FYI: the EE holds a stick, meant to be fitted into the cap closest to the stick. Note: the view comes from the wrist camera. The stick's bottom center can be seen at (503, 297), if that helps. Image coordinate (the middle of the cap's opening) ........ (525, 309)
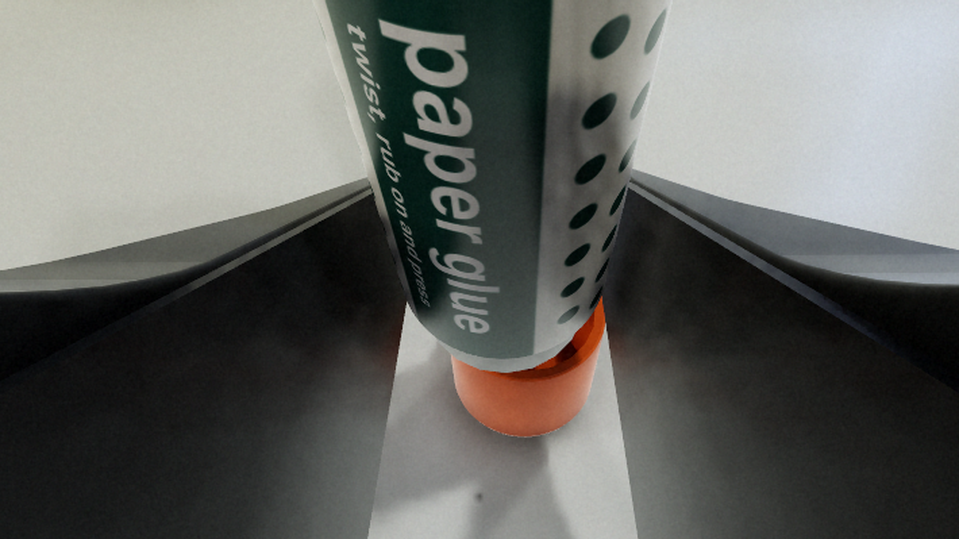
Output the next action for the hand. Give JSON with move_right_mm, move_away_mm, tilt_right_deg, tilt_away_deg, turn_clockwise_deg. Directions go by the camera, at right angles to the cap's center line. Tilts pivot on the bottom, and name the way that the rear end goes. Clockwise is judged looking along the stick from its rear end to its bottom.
{"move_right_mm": 3.5, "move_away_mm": 11.8, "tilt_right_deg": 1, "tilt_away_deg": 8, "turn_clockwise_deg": 0}
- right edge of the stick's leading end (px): (584, 298)
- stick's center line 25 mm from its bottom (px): (500, 202)
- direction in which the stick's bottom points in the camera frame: [0.08, 0.45, 0.89]
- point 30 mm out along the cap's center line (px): (530, 198)
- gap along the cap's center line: 22 mm
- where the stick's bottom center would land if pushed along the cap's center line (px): (503, 366)
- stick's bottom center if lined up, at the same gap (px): (528, 234)
